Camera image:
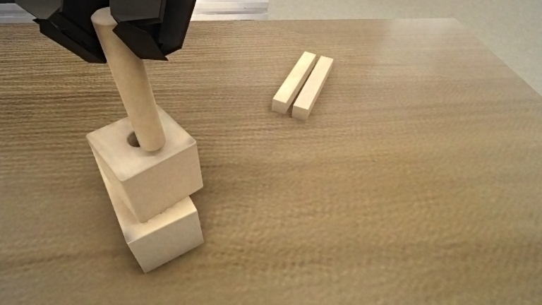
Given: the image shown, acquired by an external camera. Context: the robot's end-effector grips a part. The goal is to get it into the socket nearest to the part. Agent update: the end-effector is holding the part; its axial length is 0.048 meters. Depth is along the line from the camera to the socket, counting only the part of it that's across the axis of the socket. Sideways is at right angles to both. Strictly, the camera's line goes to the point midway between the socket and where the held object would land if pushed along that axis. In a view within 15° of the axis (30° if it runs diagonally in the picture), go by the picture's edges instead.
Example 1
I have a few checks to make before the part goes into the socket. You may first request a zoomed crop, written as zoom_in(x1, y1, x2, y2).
zoom_in(70, 30, 210, 170)
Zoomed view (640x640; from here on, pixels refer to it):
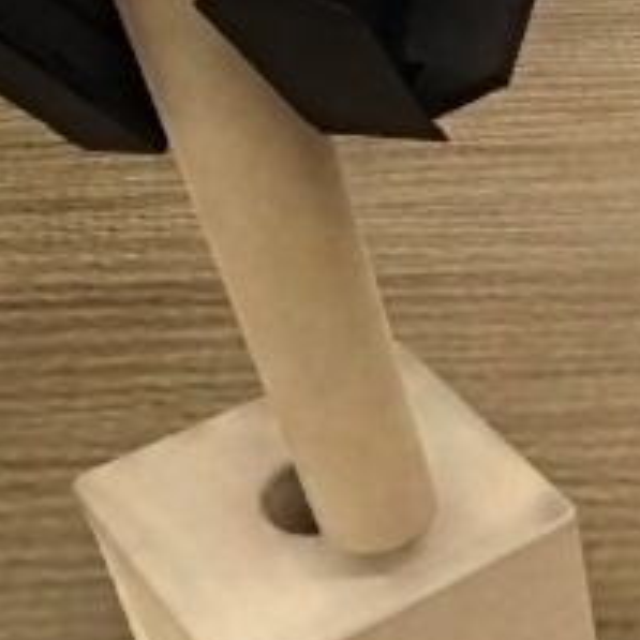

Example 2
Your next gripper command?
Move the part 3.7 mm left and 6.8 mm away from the camera. Then guide it straight in.
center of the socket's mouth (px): (321, 490)
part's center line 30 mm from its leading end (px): (273, 197)
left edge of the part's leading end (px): (319, 531)
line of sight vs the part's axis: 45.2°
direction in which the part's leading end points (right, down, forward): [-0.05, 0.66, 0.75]
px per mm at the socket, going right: 12.9
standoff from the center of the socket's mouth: 2.2 mm
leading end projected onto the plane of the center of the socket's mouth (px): (385, 532)
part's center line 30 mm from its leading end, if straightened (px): (279, 193)
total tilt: 1.1°
